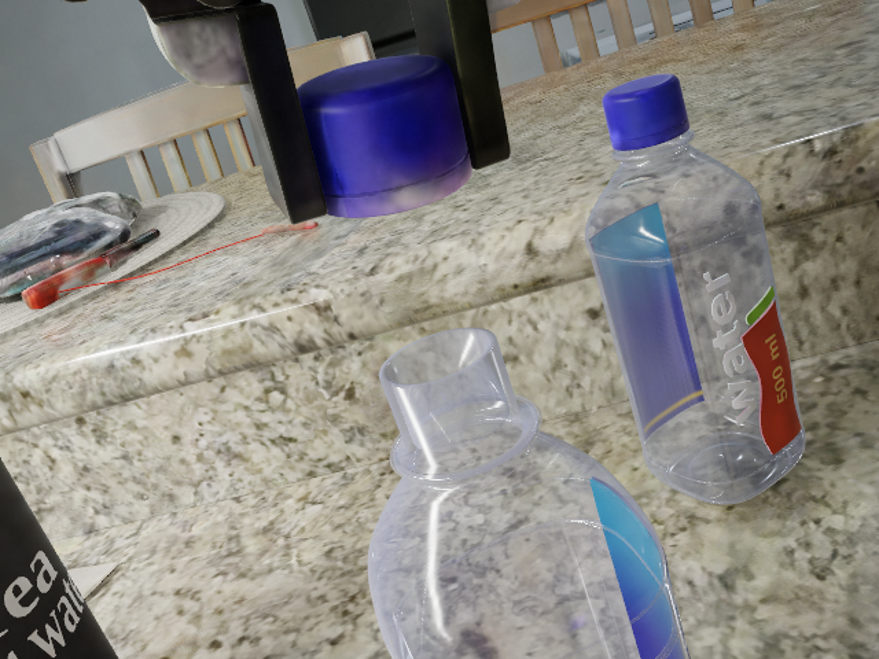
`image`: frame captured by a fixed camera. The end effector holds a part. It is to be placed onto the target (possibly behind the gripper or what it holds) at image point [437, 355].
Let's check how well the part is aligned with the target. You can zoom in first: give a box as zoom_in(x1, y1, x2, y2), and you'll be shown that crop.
zoom_in(200, 0, 740, 540)
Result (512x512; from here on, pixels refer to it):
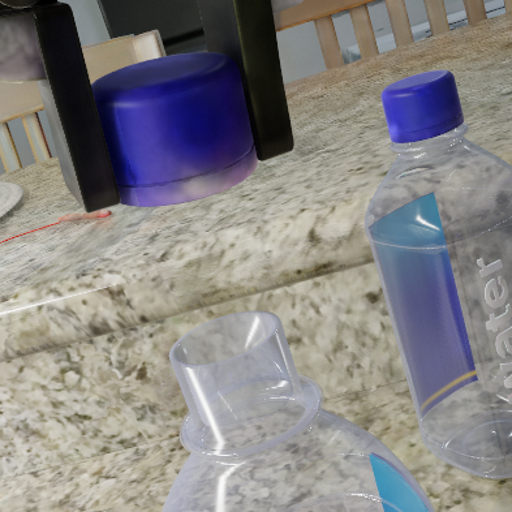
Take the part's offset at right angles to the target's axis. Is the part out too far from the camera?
Yes
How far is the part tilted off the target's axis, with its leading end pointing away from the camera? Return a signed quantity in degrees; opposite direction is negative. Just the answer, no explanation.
+7
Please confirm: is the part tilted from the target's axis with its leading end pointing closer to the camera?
no
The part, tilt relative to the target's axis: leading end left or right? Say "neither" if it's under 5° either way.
left
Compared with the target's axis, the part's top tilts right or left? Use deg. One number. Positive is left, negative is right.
-6
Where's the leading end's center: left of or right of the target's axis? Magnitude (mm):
2.9 mm right
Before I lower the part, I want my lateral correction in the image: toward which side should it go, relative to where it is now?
The left.
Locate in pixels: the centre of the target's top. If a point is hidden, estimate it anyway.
(224, 337)
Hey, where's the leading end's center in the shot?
(182, 176)
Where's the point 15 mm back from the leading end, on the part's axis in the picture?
(166, 103)
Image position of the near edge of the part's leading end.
(191, 202)
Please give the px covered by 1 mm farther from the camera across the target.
1.8
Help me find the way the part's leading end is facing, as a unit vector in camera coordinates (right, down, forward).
[0.19, 0.86, 0.47]
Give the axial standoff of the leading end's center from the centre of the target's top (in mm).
35.5
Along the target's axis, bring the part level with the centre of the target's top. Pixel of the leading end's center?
(236, 330)
